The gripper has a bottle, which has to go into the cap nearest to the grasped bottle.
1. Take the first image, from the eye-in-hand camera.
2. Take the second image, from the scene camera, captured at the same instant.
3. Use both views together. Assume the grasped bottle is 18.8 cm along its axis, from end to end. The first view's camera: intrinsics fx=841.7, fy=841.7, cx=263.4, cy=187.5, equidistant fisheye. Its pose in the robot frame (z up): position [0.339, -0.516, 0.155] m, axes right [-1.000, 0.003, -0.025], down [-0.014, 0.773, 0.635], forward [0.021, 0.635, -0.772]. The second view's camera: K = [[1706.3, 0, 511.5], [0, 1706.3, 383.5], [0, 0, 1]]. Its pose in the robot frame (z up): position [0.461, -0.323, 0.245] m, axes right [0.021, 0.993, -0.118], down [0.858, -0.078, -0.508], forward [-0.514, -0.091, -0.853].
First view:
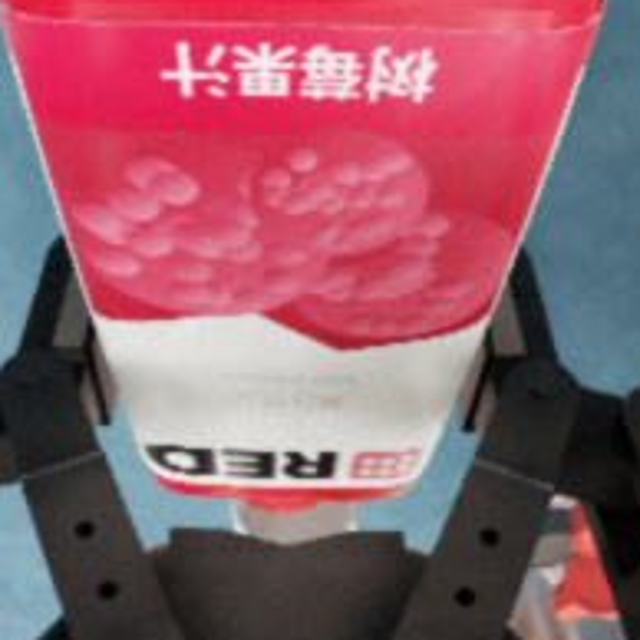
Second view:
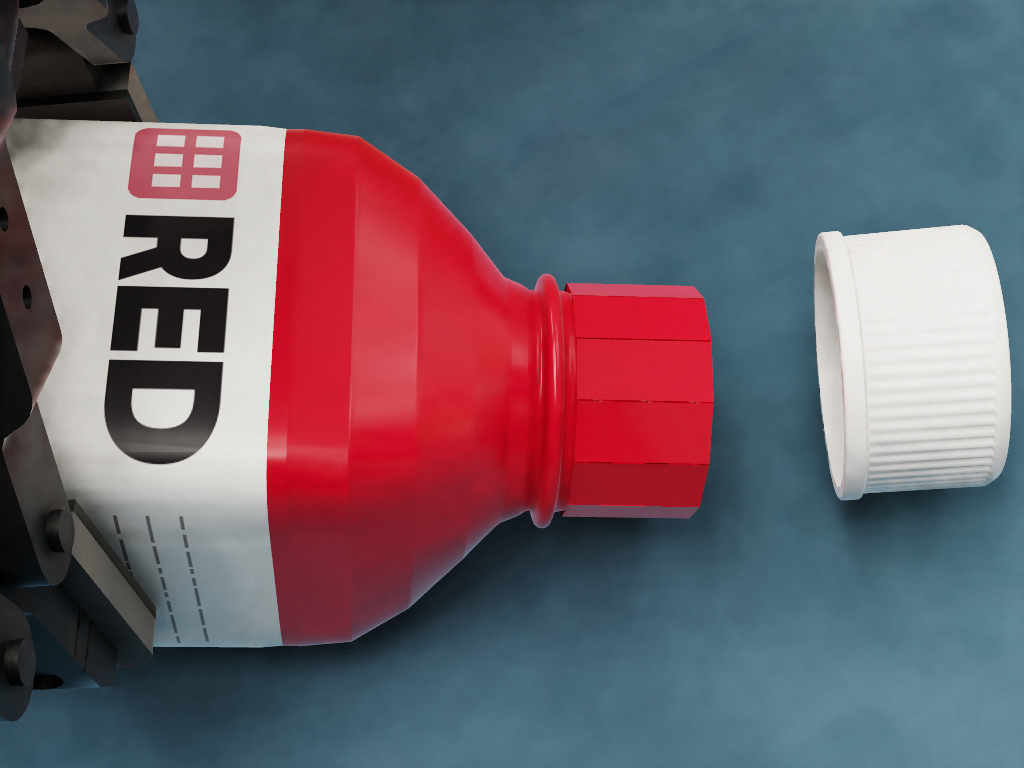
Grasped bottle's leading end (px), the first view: (283, 456)
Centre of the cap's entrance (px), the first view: (296, 493)
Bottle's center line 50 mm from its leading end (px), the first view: (286, 374)
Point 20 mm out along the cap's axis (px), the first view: (298, 457)
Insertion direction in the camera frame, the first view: [0.00, 0.77, 0.63]
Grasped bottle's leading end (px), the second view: (691, 402)
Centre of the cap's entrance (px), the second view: (828, 367)
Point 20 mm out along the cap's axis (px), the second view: (689, 378)
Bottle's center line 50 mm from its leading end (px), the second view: (343, 395)
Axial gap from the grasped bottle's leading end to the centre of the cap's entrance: 20.0 mm
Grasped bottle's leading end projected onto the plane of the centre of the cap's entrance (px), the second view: (831, 391)
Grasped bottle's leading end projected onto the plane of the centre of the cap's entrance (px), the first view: (282, 492)

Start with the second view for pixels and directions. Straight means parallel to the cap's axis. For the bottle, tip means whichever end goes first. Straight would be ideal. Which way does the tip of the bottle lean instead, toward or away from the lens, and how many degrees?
Away from the lens, 9.6°

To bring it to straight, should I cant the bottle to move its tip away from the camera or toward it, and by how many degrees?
Tip toward the camera, 9.6°

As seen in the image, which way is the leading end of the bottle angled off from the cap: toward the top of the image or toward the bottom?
bottom

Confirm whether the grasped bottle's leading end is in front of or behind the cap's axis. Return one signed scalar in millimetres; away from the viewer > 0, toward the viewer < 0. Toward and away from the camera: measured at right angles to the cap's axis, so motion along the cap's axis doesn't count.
-1.9

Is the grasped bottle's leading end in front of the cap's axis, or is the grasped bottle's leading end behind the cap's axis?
In front
